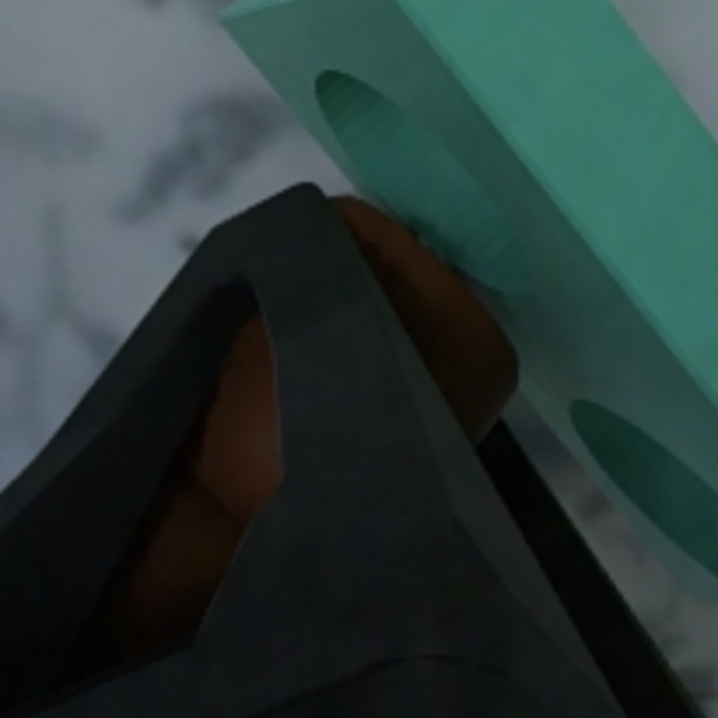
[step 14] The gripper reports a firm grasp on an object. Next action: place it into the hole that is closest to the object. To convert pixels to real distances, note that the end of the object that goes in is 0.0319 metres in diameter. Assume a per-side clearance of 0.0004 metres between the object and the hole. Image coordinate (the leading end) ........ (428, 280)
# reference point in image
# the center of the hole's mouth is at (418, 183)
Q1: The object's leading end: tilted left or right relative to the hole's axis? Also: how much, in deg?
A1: left, 1 degree
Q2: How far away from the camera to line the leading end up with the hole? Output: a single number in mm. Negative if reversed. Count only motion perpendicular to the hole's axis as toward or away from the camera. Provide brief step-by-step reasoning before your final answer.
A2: Leading end at (428, 280), hole at (418, 183)
Gap along the axis ≈ 3.8 mm
Pushed straight in, it lands at (450, 257)
Its miss has a component of 28.2 px away from the camera
Scale that way ≈ 2.24 px/mm
Offset = 28.2 / 2.24 = 12.6 mm
=> -12.6
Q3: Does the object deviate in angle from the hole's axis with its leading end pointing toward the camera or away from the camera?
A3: toward
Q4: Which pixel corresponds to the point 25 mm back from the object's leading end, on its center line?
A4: (274, 452)
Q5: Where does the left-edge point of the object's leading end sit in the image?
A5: (336, 189)
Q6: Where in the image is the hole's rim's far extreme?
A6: (395, 212)
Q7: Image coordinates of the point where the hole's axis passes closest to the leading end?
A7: (393, 207)
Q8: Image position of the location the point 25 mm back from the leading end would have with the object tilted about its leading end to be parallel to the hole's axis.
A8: (270, 447)
